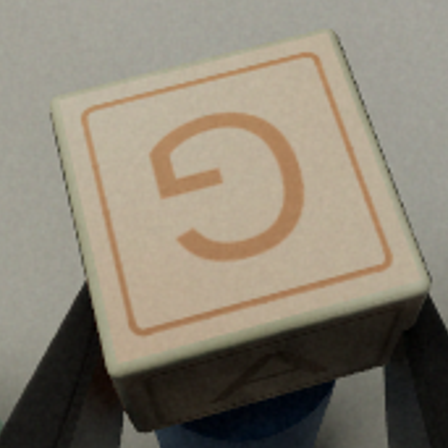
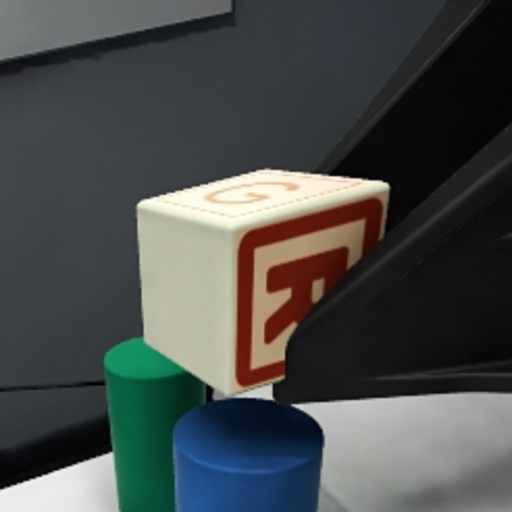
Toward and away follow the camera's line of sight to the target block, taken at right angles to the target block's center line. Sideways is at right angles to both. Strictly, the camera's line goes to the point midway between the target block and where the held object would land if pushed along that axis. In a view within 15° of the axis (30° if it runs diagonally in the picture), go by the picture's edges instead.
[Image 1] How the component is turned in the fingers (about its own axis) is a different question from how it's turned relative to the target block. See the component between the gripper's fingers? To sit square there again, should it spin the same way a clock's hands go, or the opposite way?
It should spin the same way as a clock's hands, by 18°.
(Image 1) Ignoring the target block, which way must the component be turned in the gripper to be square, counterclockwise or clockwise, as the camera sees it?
It must be turned clockwise in the gripper.
